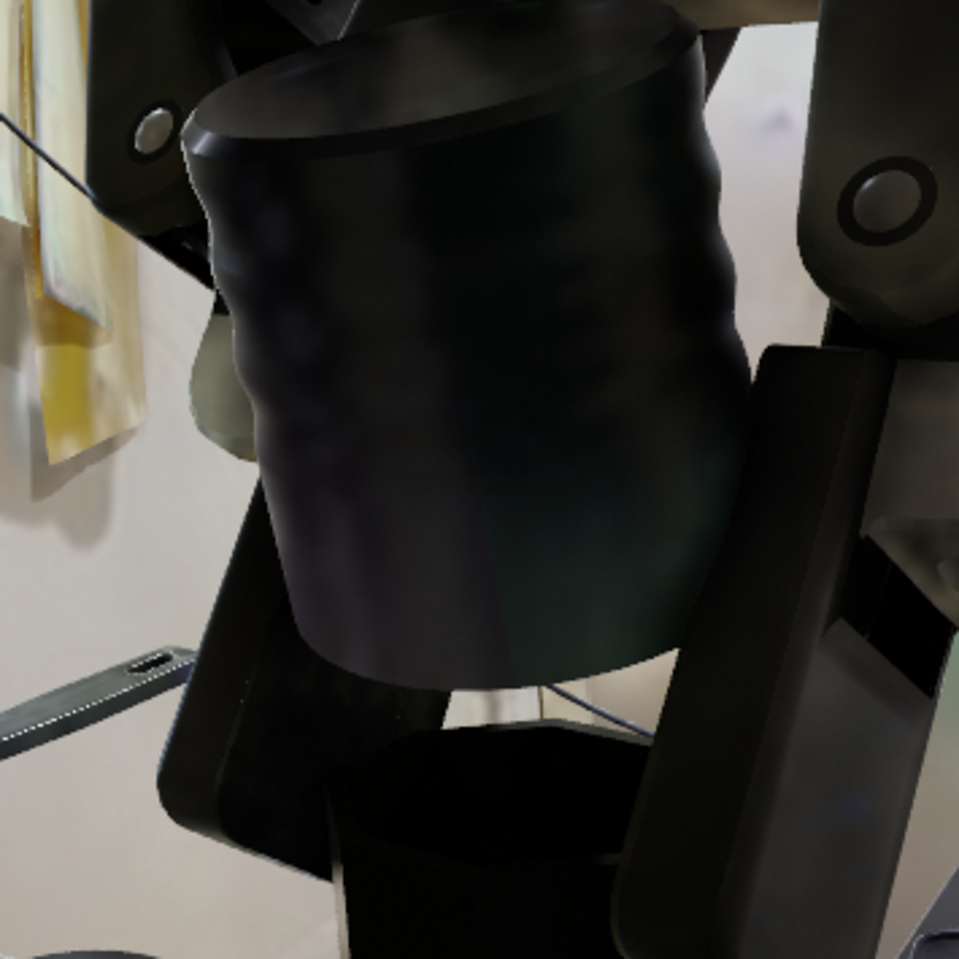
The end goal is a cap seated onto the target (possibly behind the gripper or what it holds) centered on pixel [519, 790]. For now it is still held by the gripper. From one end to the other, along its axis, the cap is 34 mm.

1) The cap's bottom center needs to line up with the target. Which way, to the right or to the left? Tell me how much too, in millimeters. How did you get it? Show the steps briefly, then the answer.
Bottom at [527, 569], target at [519, 790]
Gap along the axis ≈ 13.4 mm
Pushed straight on, it lands at [541, 763]
Its miss has a component of 23.6 px to the right
Scale that way ≈ 15.62 px/mm
Offset = 23.6 / 15.62 = 1.5 mm
=> 1.5 mm left
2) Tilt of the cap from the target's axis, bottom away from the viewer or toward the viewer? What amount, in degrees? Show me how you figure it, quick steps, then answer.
If it were straight, the cap would be seen about 73° from end-on
It's seen about 64° from end-on
Its top leans 73 - 64 = 9° toward the viewer, so its bottom points away from the viewer
=> 9° away
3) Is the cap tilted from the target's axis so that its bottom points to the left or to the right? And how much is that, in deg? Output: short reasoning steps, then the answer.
Bottom at [527, 569]
30 mm back along its center line: [443, 126]
If it were straight, that would be at [496, 106]
The difference has a component of 53.3 px to the left
At about 16.64 px/mm, that's 53.3 / 16.64 = 3.2 mm
Its top leans asin(3.2 / 30) = 6° that way, so its bottom points to the right
=> 6° right
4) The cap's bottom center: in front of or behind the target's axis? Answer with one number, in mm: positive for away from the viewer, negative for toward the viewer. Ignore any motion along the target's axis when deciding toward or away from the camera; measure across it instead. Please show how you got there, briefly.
Bottom at [527, 569], target at [519, 790]
Gap along the axis ≈ 13.4 mm
Pushed straight on, it lands at [541, 763]
Its miss has a component of 26.2 px away from the viewer
Scale that way ≈ 5.97 px/mm
Offset = 26.2 / 5.97 = 4.4 mm
=> 4.4
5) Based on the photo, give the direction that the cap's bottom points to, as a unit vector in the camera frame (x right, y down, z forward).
[0.24, 0.92, 0.32]
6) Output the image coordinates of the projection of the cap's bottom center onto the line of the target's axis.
[505, 591]
